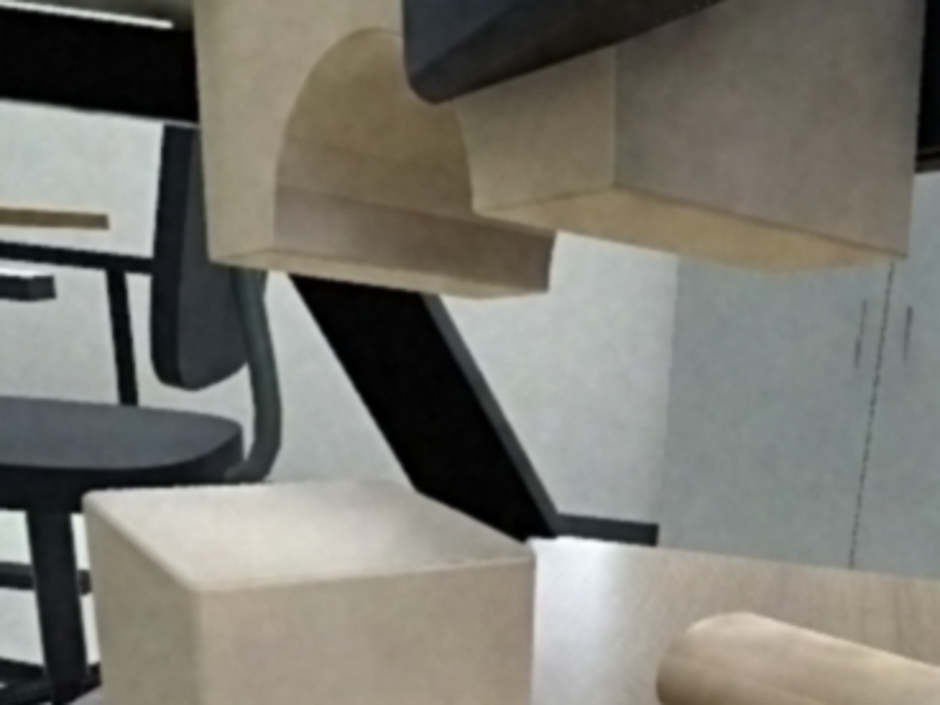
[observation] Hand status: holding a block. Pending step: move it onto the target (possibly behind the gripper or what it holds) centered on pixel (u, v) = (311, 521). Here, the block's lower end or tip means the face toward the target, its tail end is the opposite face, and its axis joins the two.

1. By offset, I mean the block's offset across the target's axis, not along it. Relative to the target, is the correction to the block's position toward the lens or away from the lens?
Toward the lens
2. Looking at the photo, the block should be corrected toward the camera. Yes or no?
Yes
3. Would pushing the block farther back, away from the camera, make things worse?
Yes
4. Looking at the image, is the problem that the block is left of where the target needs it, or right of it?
It's right of it.
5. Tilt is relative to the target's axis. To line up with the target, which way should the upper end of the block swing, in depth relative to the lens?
Toward the lens
